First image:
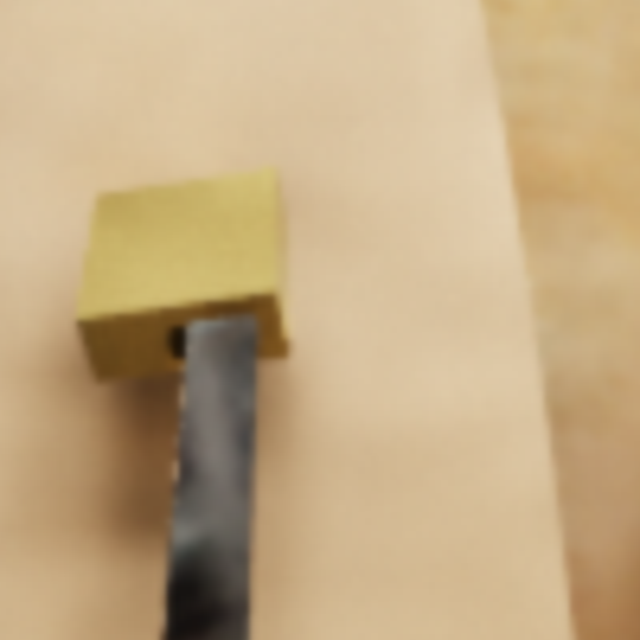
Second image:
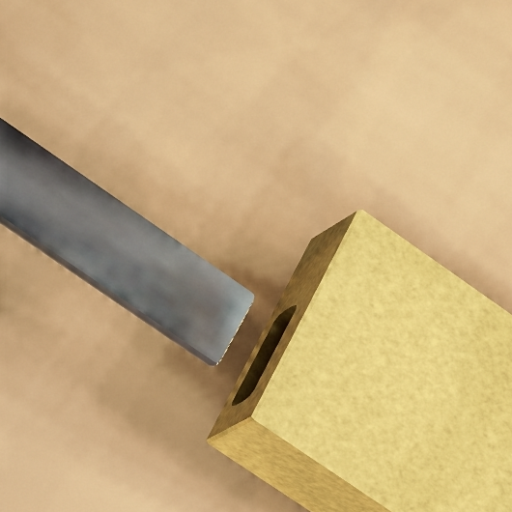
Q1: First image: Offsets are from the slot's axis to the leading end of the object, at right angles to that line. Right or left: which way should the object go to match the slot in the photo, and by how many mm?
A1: Left, 1.8 mm
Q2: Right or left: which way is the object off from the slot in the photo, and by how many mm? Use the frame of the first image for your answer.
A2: Right, 1.8 mm
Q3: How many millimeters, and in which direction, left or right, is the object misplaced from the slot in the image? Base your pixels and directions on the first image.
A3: 1.8 mm, right
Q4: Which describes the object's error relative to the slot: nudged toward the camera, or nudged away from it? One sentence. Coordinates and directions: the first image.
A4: It's nudged toward the camera.
